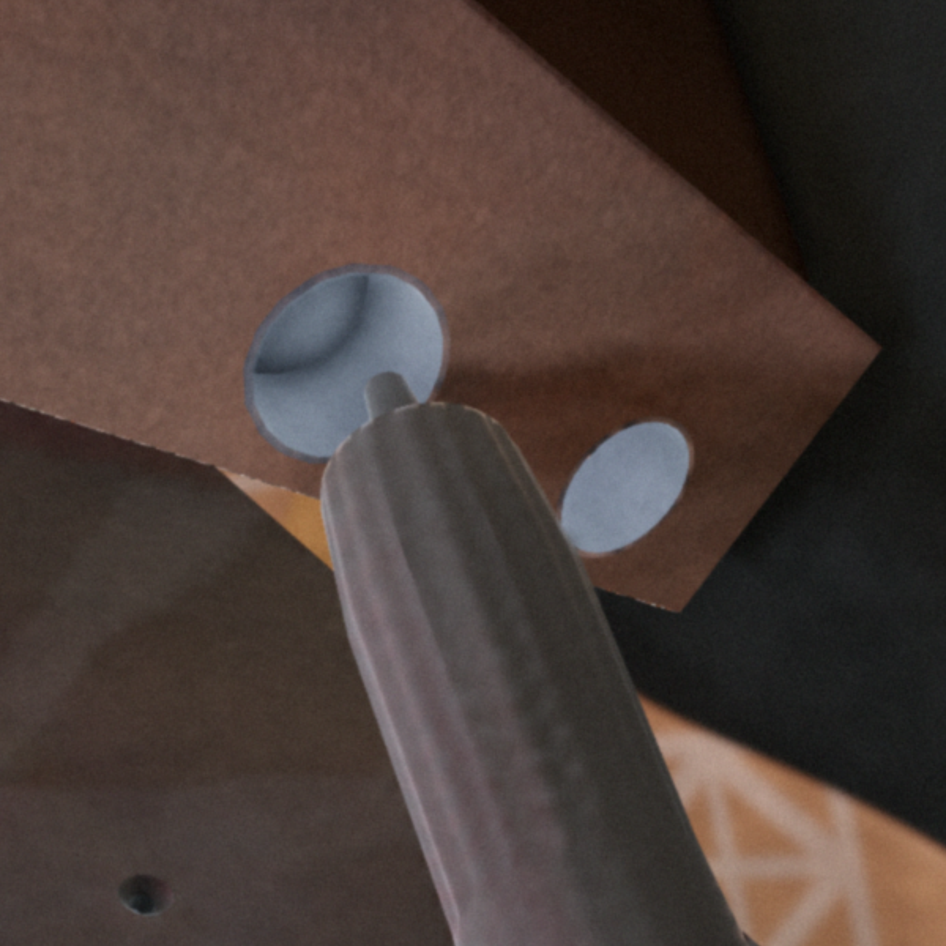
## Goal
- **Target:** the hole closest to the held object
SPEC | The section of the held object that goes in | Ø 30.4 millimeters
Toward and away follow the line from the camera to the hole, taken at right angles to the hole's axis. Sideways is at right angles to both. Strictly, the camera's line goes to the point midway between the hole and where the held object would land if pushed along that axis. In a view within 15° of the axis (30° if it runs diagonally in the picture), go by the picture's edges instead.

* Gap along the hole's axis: 5.2 mm
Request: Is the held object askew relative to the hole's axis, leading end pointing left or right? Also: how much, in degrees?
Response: 14 degrees right
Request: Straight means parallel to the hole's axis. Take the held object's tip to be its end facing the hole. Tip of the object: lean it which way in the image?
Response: Left
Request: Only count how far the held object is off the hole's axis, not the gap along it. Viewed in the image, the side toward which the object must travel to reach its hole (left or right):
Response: Left
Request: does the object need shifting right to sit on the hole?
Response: no
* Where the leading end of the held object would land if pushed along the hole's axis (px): (371, 373)
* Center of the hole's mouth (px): (351, 369)
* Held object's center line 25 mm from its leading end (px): (428, 500)
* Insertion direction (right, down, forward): [-0.58, -0.64, 0.51]
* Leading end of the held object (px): (386, 390)
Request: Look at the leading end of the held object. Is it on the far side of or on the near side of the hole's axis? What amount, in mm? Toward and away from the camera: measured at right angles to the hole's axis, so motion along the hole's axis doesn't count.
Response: 3.2 mm to the far side
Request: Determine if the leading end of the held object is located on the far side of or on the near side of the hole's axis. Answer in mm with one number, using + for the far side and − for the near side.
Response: 3.2
